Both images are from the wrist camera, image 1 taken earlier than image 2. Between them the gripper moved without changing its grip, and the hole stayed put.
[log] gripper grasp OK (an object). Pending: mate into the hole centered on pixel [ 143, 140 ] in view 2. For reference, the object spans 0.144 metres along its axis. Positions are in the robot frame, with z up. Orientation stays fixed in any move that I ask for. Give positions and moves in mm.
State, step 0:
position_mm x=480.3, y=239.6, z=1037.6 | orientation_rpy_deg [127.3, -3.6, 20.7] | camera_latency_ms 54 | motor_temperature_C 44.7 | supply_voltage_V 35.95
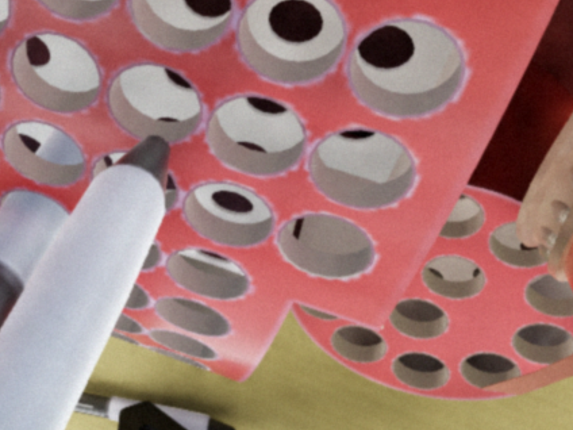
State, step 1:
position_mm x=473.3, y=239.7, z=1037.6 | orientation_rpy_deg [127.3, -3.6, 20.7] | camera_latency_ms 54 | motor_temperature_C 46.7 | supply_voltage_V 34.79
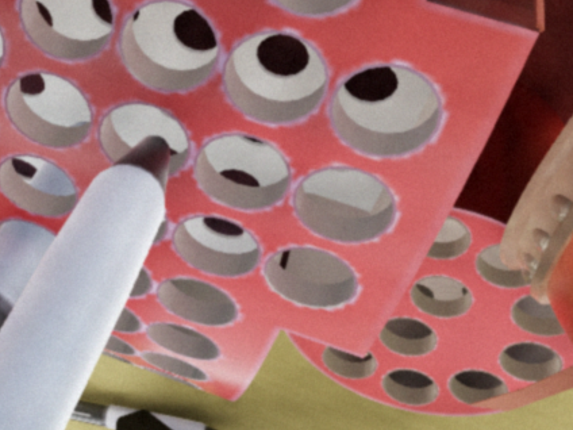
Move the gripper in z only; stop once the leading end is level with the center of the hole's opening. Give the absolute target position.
x=473.3, y=239.7, z=1035.4

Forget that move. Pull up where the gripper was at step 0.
x=480.3, y=239.6, z=1037.6

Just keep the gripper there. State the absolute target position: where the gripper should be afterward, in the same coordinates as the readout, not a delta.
x=473.3, y=239.7, z=1037.6
